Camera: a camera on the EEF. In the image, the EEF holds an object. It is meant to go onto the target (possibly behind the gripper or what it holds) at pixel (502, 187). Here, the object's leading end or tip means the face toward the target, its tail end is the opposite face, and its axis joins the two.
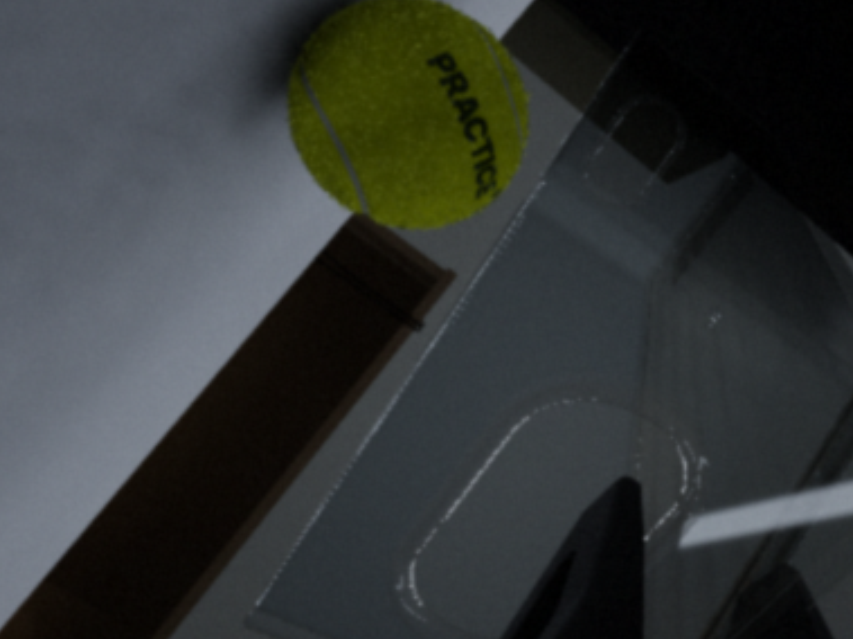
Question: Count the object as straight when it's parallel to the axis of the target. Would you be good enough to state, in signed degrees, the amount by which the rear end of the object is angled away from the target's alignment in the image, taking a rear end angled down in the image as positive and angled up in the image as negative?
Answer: -4°

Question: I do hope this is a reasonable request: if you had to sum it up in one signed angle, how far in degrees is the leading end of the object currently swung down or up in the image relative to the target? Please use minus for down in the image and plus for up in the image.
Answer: -4°

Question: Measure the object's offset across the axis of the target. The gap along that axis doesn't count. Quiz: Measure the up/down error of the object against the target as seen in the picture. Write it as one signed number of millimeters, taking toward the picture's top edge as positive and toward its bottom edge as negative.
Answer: +3.7 mm

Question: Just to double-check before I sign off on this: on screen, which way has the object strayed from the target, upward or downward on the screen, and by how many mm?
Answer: Upward, 3.7 mm

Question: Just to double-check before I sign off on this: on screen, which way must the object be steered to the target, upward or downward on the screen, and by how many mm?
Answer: Downward, 3.7 mm
